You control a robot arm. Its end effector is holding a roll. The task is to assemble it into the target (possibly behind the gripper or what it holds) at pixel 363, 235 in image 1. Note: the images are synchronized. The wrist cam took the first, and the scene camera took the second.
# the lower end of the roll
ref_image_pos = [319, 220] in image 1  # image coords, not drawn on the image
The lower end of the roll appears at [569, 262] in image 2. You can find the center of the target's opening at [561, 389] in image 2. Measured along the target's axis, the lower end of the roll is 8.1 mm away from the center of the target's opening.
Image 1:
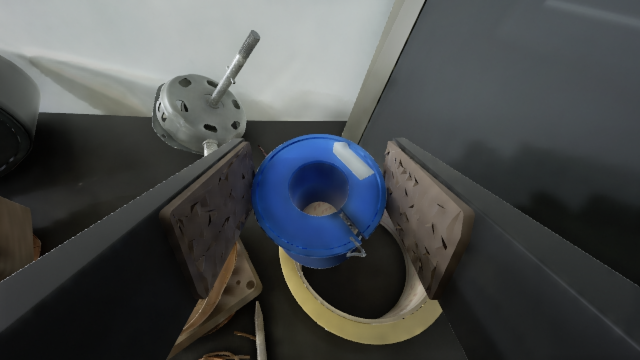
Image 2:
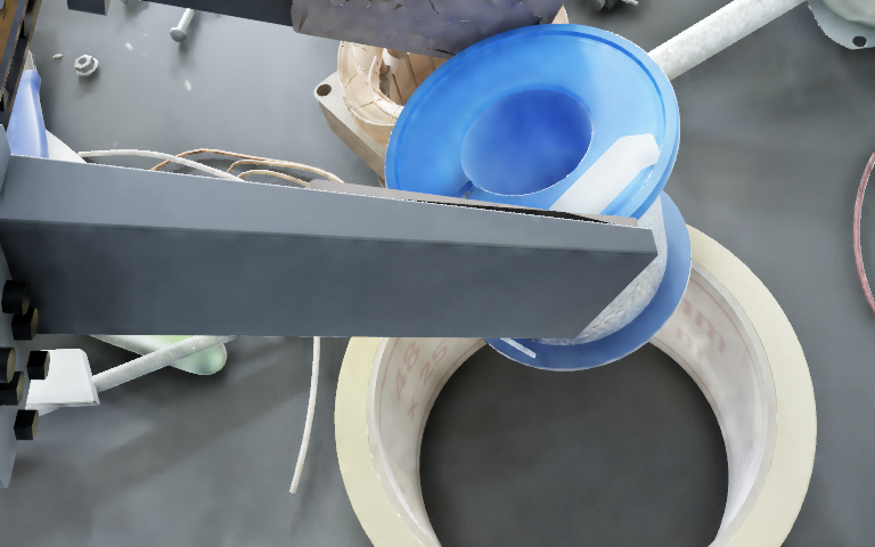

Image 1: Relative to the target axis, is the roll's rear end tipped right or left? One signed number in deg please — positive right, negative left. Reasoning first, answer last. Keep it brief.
Lower end at [319, 220]
30 mm back along its center line: [319, 200]
If it were straight, that would be at [318, 191]
The difference has a component of 2.5 px right
At about 2.27 px/mm, that's 2.5 / 2.27 = 1.1 mm
Its rear end leans asin(1.1 / 30) = 2° that way, so its lower end points left
So: 2
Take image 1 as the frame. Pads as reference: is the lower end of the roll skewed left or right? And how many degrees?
0°
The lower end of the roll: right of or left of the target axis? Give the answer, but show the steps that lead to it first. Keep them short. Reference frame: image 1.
Lower end at [319, 220], target at [363, 235]
Gap along the axis ≈ 8.1 mm
Pushed straight in, it lands at [320, 226]
Its miss has a component of 44.7 px left
Scale that way ≈ 1.73 px/mm
Offset = 44.7 / 1.73 = 25.8 mm
So: left
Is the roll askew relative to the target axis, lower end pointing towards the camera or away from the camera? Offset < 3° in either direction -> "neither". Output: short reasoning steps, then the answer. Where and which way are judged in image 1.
If it were straight, the roll would be seen about 24° from end-on
It's seen about 16° from end-on
Its rear end leans 24 - 16 = 8° towards the camera, so its lower end points away from the camera
So: away
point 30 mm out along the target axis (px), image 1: [374, 212]
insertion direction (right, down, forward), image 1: [0.01, 0.58, 0.81]
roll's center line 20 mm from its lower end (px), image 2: [551, 212]
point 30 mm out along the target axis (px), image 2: [553, 327]
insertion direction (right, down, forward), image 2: [0.18, 0.49, 0.85]
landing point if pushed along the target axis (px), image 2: [570, 280]
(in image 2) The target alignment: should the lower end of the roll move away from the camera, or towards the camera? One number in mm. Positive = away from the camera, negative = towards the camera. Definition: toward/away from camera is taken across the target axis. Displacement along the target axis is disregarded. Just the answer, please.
-25.5
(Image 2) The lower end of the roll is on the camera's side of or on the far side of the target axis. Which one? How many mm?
far side, 25.5 mm
